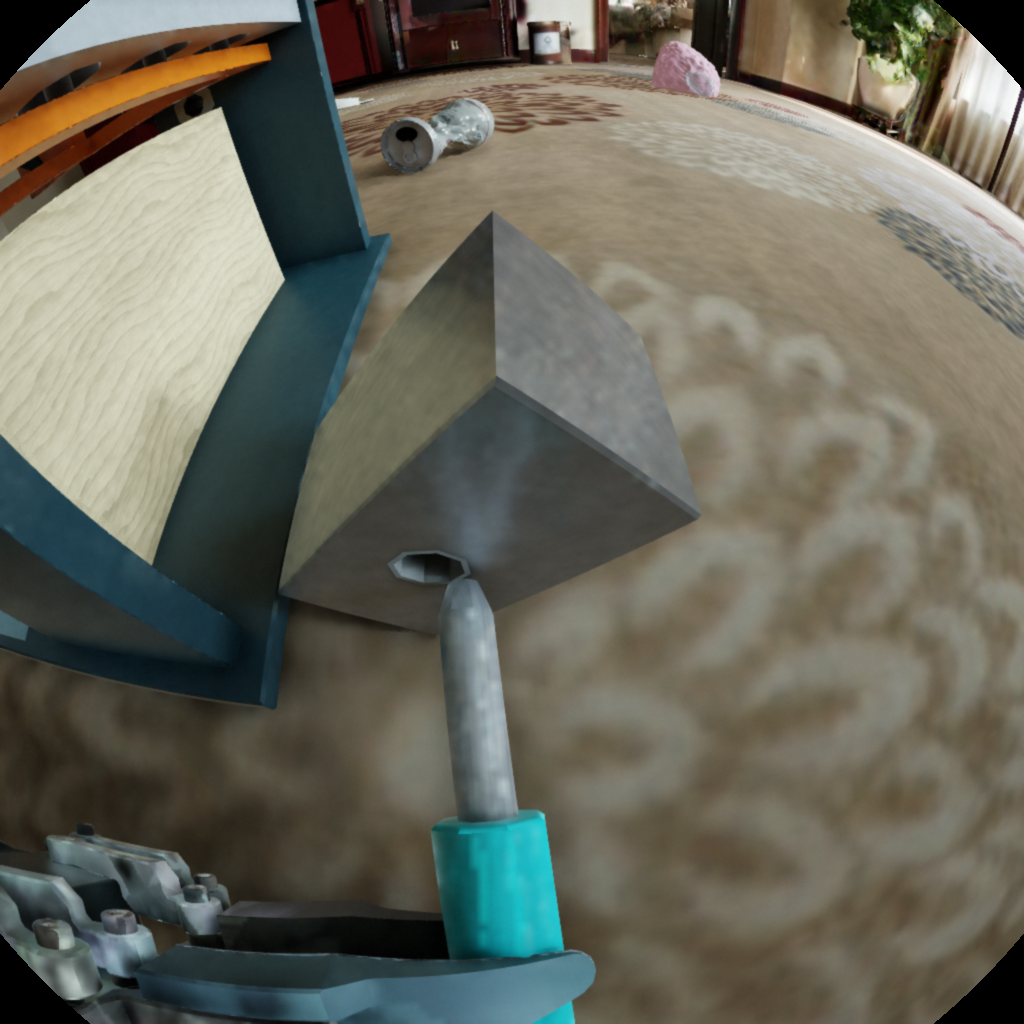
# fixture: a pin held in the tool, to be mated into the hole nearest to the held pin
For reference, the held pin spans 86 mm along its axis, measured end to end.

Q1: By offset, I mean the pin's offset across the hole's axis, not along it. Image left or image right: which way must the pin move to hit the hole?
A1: Image left
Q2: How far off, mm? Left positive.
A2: -6.0 mm
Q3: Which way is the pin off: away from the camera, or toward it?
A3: away
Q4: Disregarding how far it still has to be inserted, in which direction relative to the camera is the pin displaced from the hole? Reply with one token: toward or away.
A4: away
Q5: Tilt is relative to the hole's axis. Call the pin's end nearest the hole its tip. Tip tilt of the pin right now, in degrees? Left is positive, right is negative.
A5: +5°
